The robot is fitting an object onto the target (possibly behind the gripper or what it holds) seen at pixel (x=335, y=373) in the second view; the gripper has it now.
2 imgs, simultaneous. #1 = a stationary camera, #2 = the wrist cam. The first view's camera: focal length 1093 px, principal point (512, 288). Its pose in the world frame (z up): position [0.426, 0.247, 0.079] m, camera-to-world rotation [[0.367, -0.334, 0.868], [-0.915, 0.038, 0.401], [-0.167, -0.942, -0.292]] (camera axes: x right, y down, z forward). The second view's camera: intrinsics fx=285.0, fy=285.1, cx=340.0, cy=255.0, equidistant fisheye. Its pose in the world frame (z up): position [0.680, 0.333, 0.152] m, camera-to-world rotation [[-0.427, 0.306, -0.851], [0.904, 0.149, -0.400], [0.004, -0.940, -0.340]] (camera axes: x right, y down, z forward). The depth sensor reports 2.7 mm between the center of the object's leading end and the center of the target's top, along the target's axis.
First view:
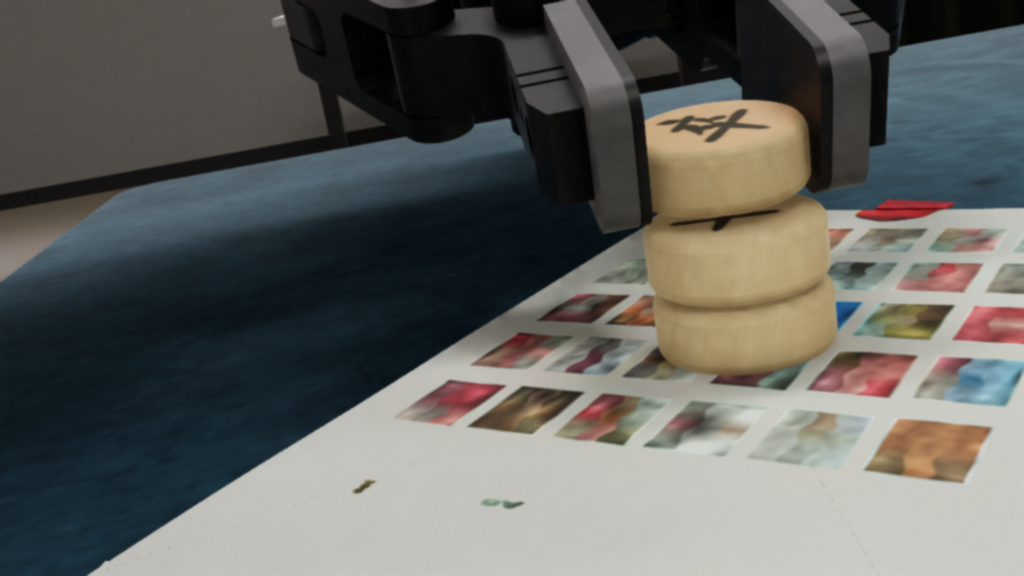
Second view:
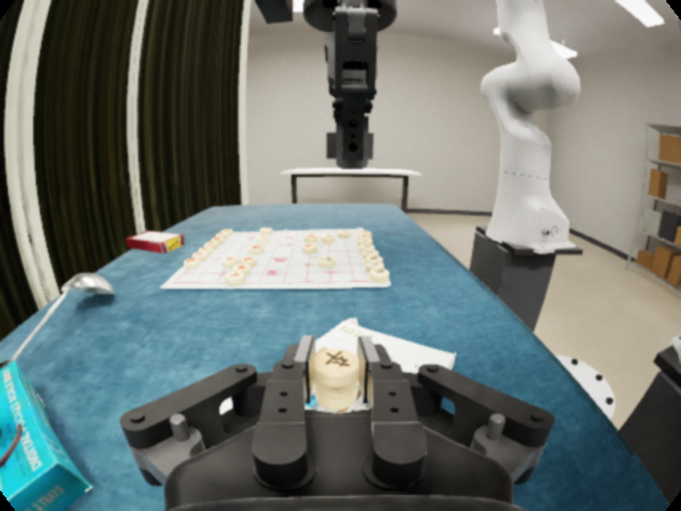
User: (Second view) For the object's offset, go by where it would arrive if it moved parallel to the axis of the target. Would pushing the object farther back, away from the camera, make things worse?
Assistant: No
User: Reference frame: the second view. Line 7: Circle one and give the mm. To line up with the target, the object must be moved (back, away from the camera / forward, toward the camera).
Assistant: Back, away from the camera, 3.8 mm
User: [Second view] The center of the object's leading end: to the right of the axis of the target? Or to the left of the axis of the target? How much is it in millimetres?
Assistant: Right, 0.4 mm
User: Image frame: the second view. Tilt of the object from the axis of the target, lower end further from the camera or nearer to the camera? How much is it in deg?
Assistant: Nearer, 6°
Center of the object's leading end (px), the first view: (720, 189)
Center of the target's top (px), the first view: (731, 212)
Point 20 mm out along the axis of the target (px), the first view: (715, 69)
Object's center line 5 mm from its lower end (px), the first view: (716, 155)
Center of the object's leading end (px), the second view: (336, 374)
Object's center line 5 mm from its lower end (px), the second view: (336, 367)
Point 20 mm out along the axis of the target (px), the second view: (335, 345)
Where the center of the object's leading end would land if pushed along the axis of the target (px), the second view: (336, 377)
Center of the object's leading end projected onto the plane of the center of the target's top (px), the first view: (722, 207)
